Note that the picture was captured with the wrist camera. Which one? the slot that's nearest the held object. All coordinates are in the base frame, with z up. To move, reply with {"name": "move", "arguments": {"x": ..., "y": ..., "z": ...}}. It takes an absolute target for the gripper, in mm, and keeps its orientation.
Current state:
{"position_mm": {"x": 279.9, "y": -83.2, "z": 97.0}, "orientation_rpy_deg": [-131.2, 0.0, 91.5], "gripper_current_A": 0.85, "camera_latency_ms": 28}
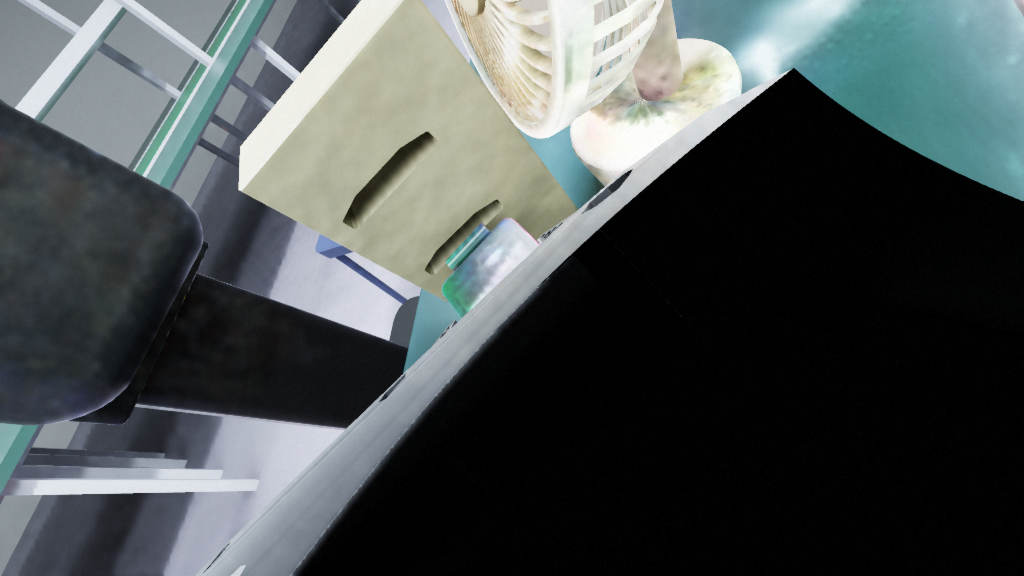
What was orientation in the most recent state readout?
[-131.2, 0.0, 91.5]
